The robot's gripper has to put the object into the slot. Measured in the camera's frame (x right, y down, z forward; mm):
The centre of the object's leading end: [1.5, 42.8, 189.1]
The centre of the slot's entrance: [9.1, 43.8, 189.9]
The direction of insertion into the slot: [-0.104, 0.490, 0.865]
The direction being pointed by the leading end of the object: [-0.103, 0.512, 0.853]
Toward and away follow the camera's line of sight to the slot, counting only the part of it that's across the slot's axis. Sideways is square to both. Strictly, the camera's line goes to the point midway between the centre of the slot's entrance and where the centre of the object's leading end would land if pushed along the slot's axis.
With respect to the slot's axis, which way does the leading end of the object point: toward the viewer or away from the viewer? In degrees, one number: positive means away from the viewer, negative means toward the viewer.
-1

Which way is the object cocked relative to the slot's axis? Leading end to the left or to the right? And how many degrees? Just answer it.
Right, 1 degree

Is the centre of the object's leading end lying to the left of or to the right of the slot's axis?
Left
